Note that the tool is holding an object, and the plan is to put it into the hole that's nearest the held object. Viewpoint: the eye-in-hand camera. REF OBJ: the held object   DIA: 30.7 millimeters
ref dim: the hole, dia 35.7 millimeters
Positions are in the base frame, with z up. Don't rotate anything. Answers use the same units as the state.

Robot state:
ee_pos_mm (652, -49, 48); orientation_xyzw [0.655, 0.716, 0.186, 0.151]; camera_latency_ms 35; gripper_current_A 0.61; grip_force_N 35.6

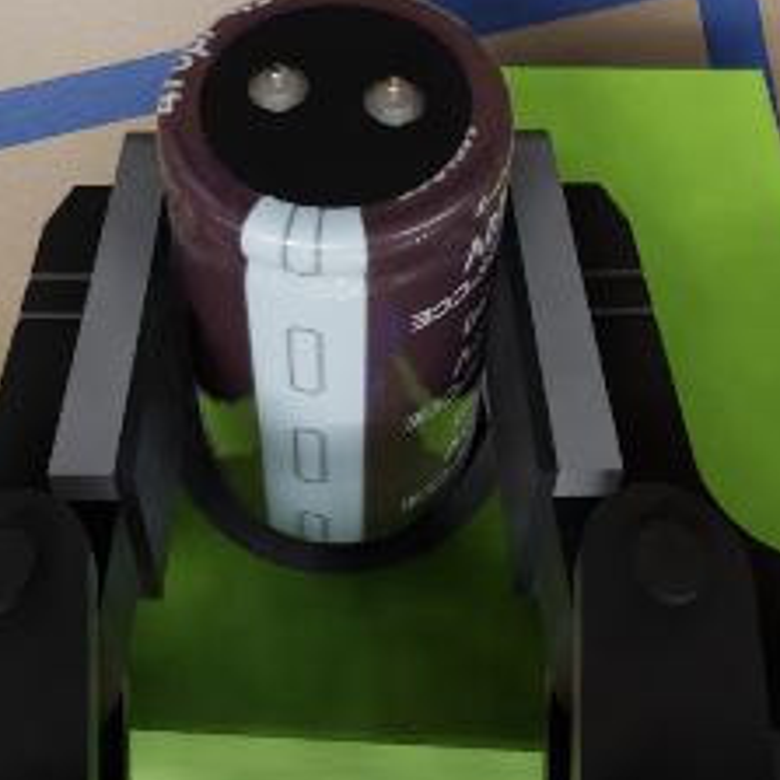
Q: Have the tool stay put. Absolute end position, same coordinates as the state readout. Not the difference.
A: (652, -49, 48)
